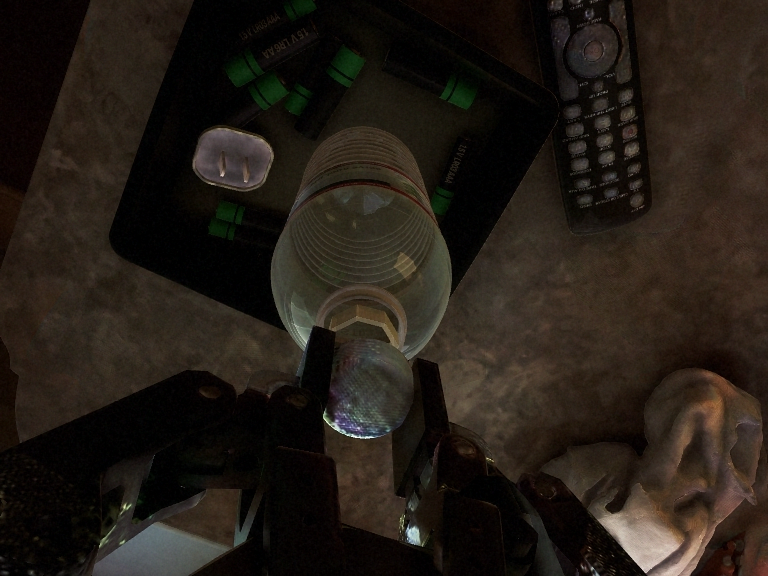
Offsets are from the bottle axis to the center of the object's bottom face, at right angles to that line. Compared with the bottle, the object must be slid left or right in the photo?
Left
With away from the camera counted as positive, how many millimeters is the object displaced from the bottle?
6.6 mm
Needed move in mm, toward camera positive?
6.6 mm
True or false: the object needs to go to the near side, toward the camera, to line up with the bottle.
True
